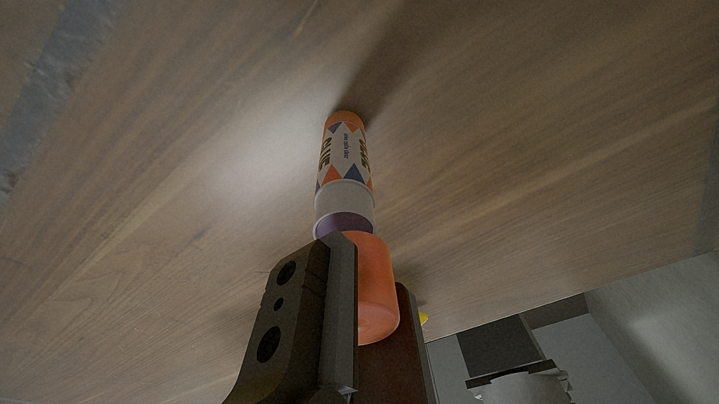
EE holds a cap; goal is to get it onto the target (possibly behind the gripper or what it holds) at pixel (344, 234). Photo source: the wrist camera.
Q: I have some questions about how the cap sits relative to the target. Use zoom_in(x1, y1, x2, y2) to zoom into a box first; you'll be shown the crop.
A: zoom_in(280, 130, 430, 280)
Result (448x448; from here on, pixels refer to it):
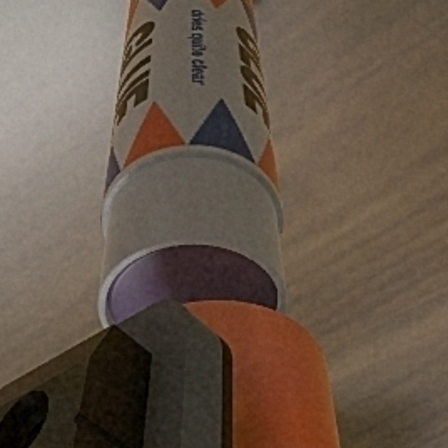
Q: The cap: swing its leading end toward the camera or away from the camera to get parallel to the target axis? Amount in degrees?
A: 2 degrees toward
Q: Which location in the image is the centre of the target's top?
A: (193, 310)
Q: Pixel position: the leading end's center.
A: (214, 381)
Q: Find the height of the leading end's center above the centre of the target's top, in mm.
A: 11.4
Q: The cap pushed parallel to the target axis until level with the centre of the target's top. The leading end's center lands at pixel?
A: (212, 311)
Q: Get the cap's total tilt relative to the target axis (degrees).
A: 2
